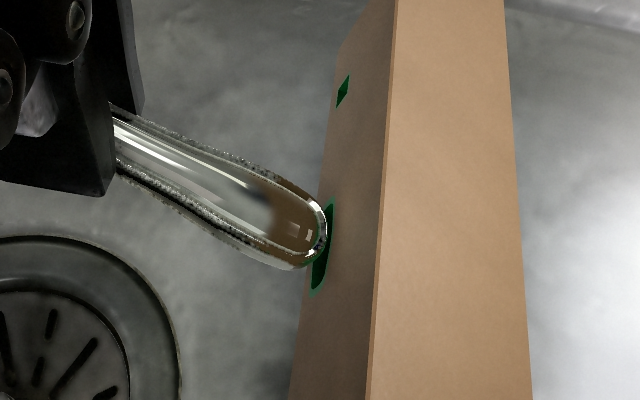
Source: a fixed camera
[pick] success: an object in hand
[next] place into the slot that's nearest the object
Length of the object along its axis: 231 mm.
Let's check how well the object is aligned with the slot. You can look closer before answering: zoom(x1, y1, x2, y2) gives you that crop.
zoom(140, 90, 450, 400)
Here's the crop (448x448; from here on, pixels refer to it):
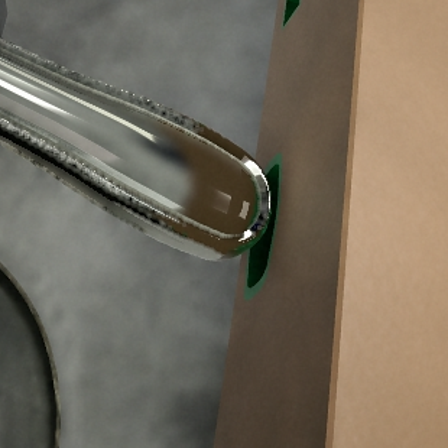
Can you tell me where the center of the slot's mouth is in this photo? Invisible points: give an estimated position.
[263, 224]
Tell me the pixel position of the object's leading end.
[261, 222]
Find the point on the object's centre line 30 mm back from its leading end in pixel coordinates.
[102, 140]
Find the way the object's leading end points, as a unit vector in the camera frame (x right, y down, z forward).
[0.80, 0.44, 0.42]
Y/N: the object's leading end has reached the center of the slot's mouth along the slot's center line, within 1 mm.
yes
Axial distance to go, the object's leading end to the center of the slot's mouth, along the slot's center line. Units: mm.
0.6 mm
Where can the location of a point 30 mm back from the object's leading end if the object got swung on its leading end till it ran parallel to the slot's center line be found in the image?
[85, 166]
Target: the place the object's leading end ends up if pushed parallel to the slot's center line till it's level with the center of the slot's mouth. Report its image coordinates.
[264, 223]
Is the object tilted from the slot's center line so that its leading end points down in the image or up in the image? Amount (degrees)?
down, 9°
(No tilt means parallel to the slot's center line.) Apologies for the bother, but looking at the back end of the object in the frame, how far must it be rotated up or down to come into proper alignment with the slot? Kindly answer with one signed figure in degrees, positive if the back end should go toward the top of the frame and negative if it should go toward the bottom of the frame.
-9°
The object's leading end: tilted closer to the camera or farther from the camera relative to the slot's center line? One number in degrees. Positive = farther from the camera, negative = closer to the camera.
10
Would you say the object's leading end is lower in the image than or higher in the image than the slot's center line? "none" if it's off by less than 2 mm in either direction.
none
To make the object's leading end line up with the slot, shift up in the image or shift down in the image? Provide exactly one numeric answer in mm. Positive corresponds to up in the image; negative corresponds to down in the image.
-0.3
